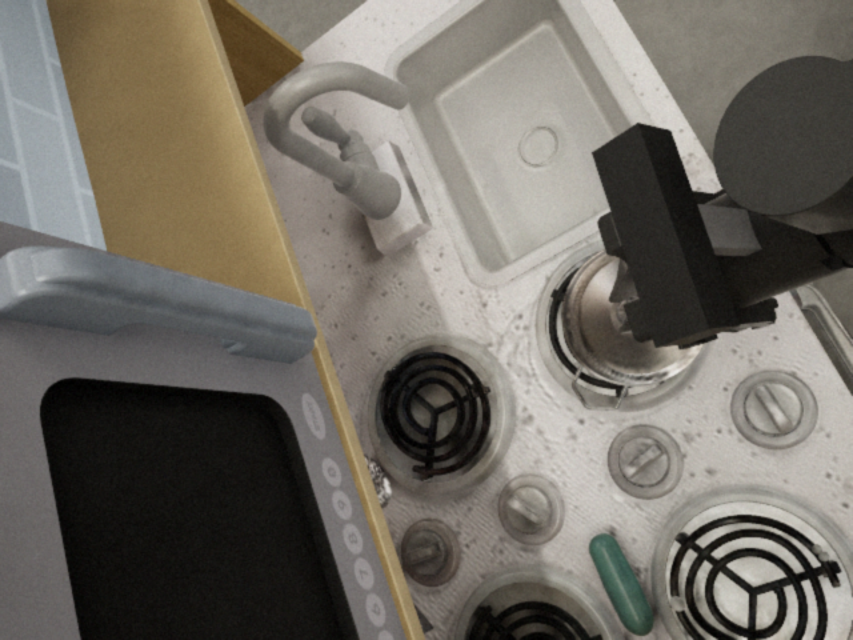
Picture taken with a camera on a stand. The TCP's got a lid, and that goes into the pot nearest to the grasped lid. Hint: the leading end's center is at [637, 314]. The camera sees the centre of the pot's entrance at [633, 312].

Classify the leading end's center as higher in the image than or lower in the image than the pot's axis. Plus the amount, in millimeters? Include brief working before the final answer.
Leading end at [637, 314], pot at [633, 312]
Gap along the axis ≈ 6.4 mm
Pushed straight in, it lands at [639, 315]
Its miss has a component of 3.9 px toward the bottom of the picture
Scale that way ≈ 1.43 px/mm
Offset = 3.9 / 1.43 = 2.7 mm
=> 2.7 mm lower

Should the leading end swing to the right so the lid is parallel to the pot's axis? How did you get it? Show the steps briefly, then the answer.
Leading end at [637, 314]
10 mm back along its center line: [633, 312]
If it were straight, that would be at [634, 311]
The difference has a component of 0.9 px to the left
At about 1.53 px/mm, that's 0.9 / 1.53 = 0.6 mm
Its back end leans asin(0.6 / 10) = 3° that way, so its leading end points to the right
=> No

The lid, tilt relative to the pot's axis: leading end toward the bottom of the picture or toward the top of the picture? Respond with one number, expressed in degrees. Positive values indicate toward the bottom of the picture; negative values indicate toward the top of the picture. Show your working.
Leading end at [637, 314]
10 mm back along its center line: [633, 312]
If it were straight, that would be at [634, 311]
The difference has a component of 0.9 px toward the bottom of the picture
At about 1.48 px/mm, that's 0.9 / 1.48 = 0.6 mm
Its back end leans asin(0.6 / 10) = 3° that way, so its leading end points toward the top of the picture
=> -3

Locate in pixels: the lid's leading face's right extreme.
[711, 307]

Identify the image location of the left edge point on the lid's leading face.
[570, 320]

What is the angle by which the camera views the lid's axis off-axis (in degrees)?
15
